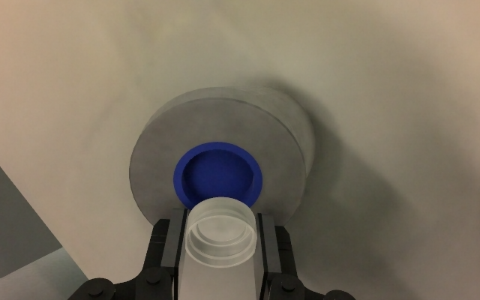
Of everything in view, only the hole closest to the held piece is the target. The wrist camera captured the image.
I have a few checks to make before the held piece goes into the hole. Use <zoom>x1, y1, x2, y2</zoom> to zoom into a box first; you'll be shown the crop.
<zoom>120, 50, 370, 300</zoom>
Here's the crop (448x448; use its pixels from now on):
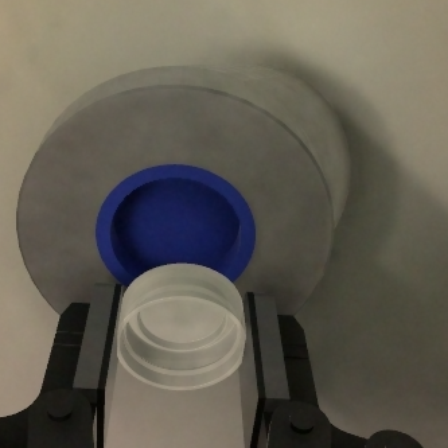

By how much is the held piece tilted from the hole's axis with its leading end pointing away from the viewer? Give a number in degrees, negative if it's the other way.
-7

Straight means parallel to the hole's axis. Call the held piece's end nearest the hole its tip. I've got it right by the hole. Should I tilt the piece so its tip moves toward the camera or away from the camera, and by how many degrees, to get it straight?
Tip away from the camera, 7°

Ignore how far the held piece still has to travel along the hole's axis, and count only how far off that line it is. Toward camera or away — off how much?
20 mm away from the camera.

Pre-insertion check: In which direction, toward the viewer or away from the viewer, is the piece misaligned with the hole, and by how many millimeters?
Away from the viewer, 20 mm
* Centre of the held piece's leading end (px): (182, 308)
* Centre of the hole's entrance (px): (175, 236)
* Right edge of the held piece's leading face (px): (242, 310)
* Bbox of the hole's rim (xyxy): [110, 177, 241, 291]
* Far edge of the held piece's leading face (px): (179, 351)
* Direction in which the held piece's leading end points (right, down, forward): [-0.02, -0.55, 0.83]
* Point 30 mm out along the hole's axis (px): (170, 309)
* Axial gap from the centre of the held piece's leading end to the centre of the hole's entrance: 2 mm
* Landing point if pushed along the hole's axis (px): (182, 303)
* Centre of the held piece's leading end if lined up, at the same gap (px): (175, 240)
